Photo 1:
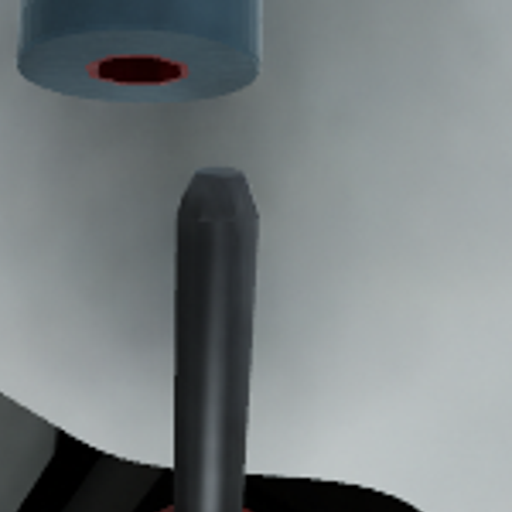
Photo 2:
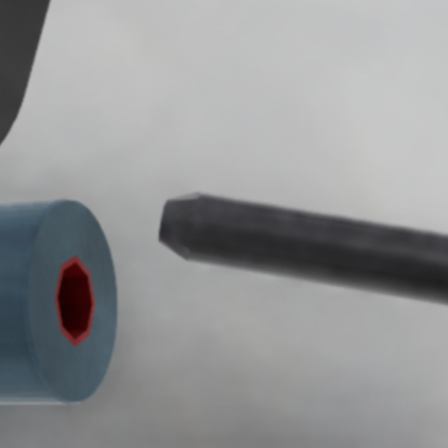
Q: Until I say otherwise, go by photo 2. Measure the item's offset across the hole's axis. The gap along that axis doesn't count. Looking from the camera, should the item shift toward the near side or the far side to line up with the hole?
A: Near side

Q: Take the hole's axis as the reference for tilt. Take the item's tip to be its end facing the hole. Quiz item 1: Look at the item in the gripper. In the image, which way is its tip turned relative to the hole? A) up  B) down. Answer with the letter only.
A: A

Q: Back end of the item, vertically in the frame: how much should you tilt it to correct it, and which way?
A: 12°, up

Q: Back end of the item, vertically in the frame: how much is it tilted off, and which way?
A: 12°, down

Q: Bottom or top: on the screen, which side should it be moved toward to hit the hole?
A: bottom

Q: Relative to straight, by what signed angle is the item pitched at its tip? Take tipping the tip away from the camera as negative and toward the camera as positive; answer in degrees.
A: +21°

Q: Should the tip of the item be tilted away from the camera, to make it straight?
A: Yes

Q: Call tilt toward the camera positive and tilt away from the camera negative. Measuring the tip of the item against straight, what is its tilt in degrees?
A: +21°
